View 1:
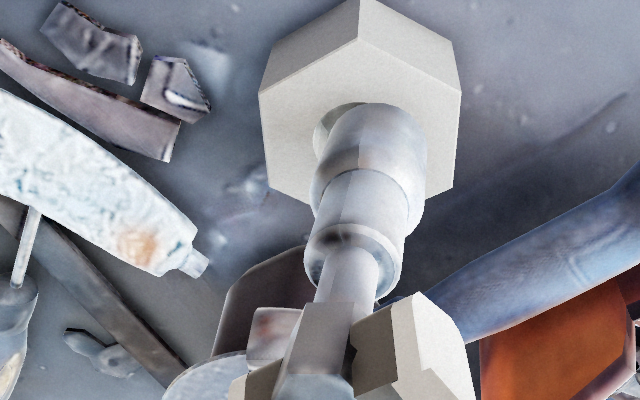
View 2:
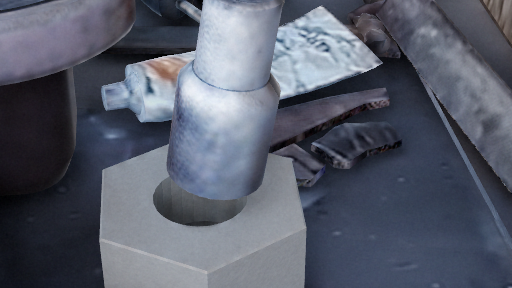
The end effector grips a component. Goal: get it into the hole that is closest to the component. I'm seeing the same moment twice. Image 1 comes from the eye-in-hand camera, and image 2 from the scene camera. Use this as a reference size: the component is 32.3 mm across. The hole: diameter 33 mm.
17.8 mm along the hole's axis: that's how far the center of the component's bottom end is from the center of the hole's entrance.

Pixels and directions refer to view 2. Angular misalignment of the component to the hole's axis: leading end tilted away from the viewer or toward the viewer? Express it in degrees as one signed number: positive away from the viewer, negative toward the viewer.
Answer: -1
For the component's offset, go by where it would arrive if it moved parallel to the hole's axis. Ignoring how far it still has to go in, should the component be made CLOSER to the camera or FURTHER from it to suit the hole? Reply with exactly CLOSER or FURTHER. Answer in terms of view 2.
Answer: FURTHER
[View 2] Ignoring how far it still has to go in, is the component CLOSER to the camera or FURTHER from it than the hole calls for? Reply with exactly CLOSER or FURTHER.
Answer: CLOSER
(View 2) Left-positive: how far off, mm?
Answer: -5 mm
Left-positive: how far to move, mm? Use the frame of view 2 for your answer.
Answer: 5 mm
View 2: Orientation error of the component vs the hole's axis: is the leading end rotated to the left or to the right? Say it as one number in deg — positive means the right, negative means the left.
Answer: -9
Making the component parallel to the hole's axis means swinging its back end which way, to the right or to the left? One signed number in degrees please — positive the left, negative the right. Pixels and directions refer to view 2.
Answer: 9
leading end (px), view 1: [377, 148]
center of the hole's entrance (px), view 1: [358, 143]
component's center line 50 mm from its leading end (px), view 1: [359, 230]
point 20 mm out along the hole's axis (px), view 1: [357, 175]
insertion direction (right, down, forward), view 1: [0.08, -0.61, 0.79]
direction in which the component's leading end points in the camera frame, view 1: [0.17, -0.50, 0.85]
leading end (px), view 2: [214, 171]
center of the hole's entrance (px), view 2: [200, 196]
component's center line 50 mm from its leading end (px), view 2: [236, 38]
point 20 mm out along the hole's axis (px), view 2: [198, 149]
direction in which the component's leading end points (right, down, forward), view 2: [-0.16, 0.83, 0.54]
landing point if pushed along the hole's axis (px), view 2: [216, 213]
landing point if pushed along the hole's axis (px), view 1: [377, 120]
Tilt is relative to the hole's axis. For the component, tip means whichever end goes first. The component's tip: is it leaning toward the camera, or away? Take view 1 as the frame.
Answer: away
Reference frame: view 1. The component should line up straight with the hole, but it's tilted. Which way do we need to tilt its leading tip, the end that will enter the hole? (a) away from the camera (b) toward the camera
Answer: b
